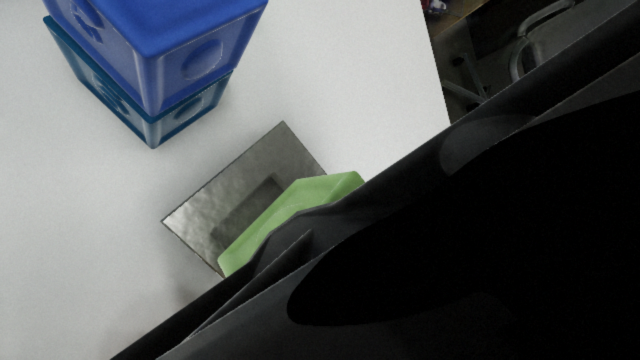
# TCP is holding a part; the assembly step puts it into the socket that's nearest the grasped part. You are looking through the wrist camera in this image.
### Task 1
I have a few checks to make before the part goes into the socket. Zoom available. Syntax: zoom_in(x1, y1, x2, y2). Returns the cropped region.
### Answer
zoom_in(120, 50, 430, 360)
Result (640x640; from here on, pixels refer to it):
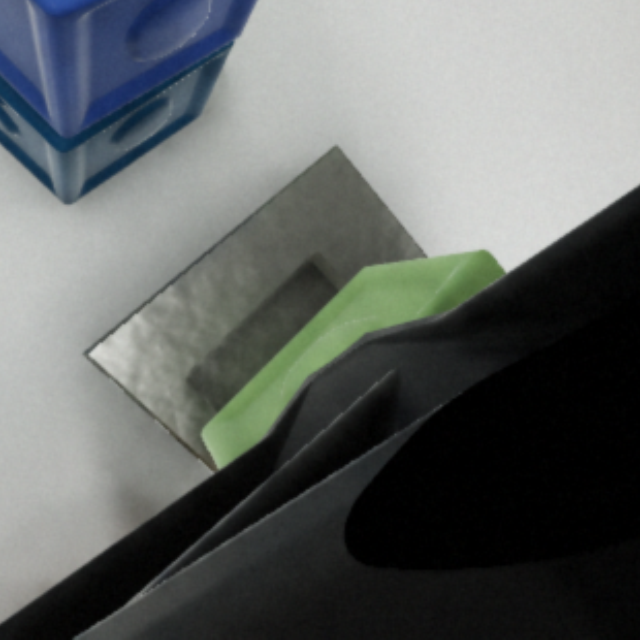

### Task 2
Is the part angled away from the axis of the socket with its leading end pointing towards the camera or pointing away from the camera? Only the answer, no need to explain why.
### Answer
Away

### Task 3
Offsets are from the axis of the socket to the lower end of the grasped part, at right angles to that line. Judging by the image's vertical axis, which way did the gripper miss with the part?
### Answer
Down

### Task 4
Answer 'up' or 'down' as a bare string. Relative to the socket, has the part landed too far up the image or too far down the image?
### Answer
down

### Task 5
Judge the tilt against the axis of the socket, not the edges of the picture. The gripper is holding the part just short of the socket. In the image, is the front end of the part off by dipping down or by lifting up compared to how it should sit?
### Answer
up

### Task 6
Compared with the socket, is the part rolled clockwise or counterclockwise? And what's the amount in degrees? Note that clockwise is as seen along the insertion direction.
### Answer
Counterclockwise, 1°
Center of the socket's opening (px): [316, 371]
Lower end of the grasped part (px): [362, 415]
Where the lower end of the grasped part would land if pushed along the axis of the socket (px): [308, 405]
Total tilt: 7°
